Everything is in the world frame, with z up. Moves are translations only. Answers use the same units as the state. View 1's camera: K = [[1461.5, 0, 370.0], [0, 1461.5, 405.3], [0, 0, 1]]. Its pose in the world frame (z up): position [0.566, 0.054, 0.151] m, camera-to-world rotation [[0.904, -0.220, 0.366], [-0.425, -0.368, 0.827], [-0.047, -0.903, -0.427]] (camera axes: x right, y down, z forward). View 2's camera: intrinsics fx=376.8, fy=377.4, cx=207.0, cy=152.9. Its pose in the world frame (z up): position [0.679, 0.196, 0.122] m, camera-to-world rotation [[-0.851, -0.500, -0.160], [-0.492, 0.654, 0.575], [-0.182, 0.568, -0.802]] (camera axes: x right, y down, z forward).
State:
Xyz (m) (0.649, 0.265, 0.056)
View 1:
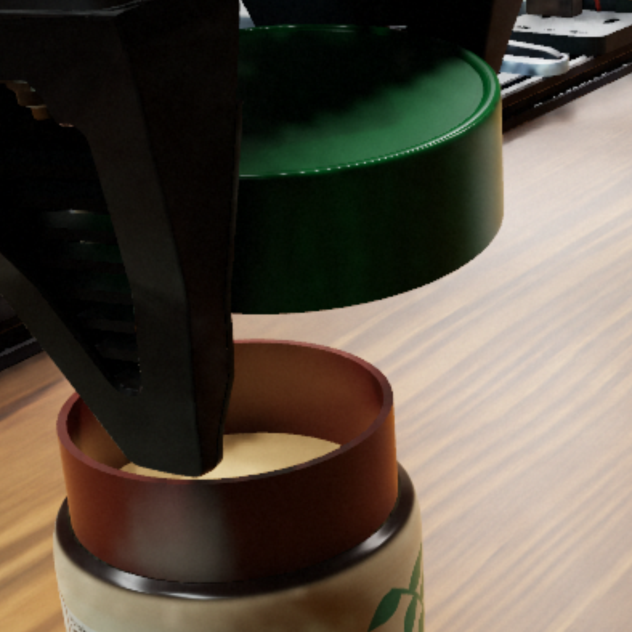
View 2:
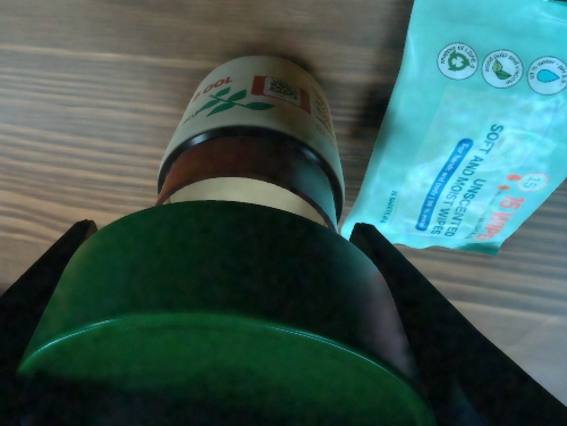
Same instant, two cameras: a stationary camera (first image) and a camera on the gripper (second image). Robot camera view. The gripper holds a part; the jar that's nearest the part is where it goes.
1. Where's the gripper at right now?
(0.649, 0.265, 0.056)
